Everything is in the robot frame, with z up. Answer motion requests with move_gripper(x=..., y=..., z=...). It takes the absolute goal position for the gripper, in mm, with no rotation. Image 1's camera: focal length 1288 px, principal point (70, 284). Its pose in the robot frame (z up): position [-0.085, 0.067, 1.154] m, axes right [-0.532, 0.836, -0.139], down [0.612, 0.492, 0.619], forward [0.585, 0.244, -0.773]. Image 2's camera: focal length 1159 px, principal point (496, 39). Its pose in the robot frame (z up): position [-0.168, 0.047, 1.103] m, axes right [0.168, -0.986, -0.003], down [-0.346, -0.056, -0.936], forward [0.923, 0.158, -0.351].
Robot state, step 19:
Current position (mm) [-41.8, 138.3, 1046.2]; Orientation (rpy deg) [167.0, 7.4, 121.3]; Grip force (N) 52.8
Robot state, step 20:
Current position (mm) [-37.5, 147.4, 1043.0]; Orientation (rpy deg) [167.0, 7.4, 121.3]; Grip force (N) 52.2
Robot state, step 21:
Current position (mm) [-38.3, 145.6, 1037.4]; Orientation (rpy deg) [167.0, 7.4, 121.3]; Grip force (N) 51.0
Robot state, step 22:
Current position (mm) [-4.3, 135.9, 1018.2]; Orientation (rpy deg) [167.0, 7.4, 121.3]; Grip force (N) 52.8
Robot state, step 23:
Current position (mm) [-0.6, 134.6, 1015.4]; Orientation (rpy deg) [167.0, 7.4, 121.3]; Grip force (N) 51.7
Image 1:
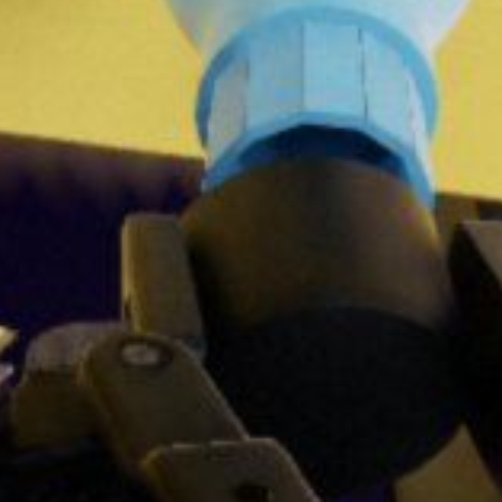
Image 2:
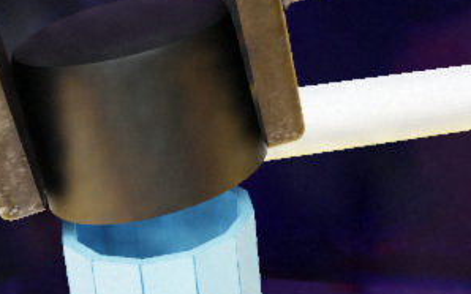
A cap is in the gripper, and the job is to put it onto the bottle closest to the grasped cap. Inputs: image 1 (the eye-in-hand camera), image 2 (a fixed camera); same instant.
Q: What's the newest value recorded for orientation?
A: [167.0, 7.4, 121.3]
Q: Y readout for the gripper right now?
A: 134.6 mm
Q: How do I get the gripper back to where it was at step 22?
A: move_gripper(x=-4.3, y=135.9, z=1018.2)
